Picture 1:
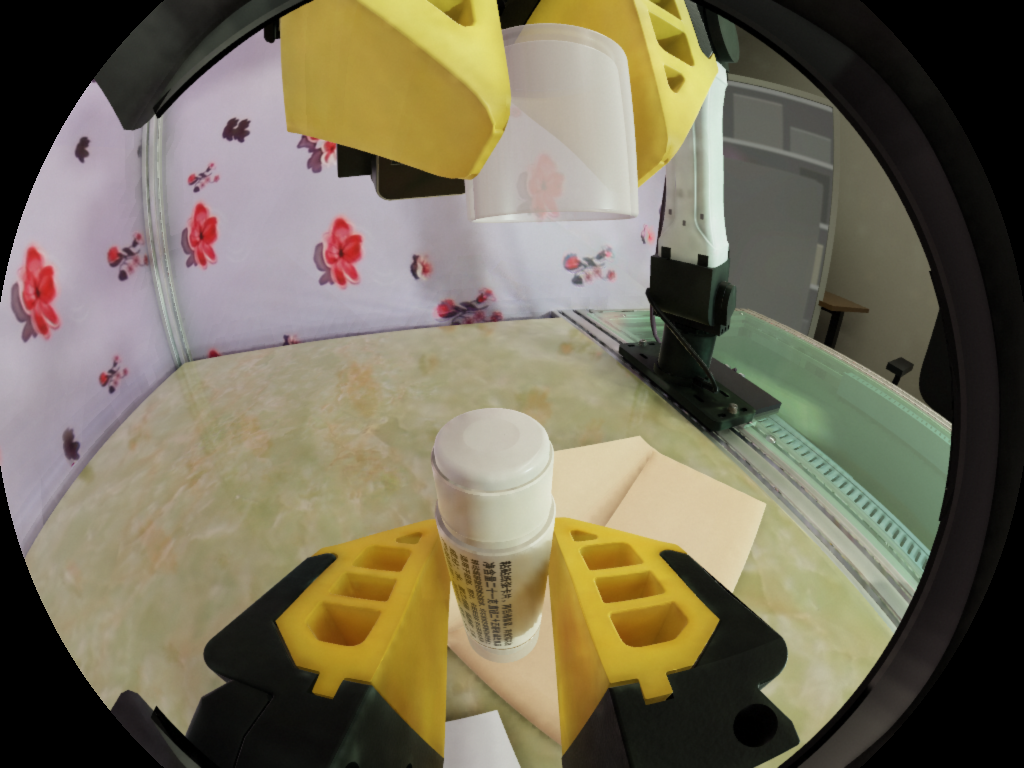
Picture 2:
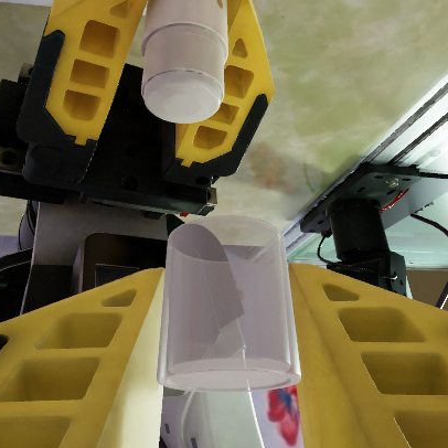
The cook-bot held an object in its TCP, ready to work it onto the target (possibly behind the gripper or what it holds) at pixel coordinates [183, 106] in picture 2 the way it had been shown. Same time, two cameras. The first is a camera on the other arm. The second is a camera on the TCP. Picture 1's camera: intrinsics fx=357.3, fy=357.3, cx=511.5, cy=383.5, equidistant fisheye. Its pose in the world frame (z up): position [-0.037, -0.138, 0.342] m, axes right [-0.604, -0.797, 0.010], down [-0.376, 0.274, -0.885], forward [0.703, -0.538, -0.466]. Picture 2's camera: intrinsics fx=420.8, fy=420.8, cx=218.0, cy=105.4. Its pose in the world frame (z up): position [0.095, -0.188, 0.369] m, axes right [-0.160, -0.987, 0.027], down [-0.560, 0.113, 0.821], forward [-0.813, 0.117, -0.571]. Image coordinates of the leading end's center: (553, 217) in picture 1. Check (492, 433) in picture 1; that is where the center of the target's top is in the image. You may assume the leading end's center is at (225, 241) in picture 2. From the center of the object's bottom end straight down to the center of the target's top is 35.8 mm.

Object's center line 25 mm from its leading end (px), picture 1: (543, 69)
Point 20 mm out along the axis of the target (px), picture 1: (490, 323)
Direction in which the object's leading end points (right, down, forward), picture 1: [0.06, 0.92, 0.39]
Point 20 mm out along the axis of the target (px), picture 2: (181, 174)
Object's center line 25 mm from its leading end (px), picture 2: (228, 375)
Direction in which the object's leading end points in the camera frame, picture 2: [-0.01, -0.76, 0.65]
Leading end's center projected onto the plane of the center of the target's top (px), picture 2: (221, 106)
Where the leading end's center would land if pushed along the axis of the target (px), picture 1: (543, 421)

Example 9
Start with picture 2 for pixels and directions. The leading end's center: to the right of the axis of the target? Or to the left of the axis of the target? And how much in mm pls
Right, 10.1 mm

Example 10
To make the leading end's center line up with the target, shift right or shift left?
Left

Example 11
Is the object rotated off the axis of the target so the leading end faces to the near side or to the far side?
Far side

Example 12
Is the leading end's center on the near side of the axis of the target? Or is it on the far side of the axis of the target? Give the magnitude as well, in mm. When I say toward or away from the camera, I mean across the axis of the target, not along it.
Far side, 0.4 mm

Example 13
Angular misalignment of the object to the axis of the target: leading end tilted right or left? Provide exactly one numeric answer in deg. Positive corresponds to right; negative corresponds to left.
1.2

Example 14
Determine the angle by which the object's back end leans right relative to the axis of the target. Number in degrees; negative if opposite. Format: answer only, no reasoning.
-1.2

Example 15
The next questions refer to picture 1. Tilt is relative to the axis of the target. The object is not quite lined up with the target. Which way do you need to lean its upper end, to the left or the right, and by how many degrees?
To the right, 3.9°

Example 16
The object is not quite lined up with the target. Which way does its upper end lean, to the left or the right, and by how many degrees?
To the left, 3.9°

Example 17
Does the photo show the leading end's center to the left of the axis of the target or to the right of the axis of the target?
Right
